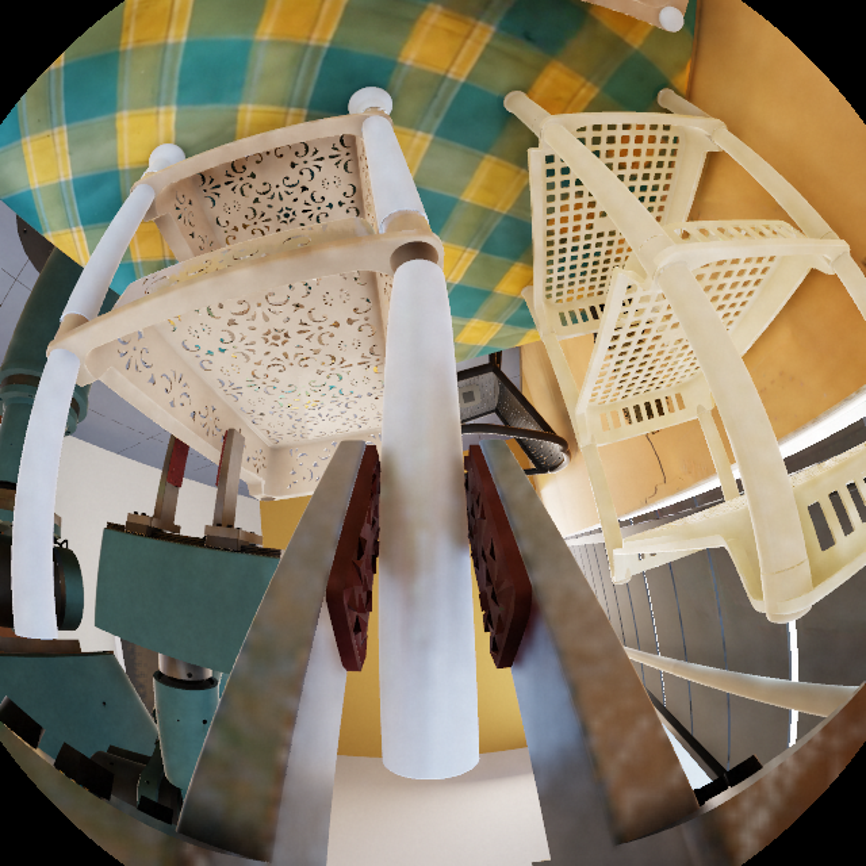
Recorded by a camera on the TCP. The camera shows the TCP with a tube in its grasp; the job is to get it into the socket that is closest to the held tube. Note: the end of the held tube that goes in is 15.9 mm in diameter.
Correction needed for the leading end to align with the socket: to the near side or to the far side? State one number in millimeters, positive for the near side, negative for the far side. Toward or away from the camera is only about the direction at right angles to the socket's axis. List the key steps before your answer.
Leading end at (419, 278), socket at (414, 260)
Gap along the axis ≈ 13.2 mm
Pushed straight in, it lands at (412, 251)
Its miss has a component of 8.8 px to the near side
Scale that way ≈ 2.24 px/mm
Offset = 8.8 / 2.24 = 3.9 mm
Final answer: -3.9
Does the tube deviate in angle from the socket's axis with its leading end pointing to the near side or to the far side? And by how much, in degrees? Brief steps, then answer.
If it were straight, the tube would be seen about 45° from end-on
It's seen about 39° from end-on
Its back end leans 45 - 39 = 6° to the near side, so its leading end points to the far side
Final answer: far side, 6°
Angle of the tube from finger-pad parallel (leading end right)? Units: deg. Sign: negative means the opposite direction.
0
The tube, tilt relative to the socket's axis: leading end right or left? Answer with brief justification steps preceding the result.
Leading end at (419, 278)
50 mm back along its center line: (421, 426)
If it were straight, that would be at (455, 430)
The difference has a component of 31.2 px left
At about 4.43 px/mm, that's 31.2 / 4.43 = 7.0 mm
Its back end leans asin(7.0 / 50) = 8° that way, so its leading end points right
Final answer: right
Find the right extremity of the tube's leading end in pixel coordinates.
(444, 274)
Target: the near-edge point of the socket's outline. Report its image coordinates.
(409, 241)
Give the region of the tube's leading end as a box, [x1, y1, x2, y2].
[393, 258, 444, 296]
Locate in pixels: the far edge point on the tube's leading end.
(423, 296)
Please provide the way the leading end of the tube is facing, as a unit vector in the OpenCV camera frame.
[-0.03, -0.89, 0.45]
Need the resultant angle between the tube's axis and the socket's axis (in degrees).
10°
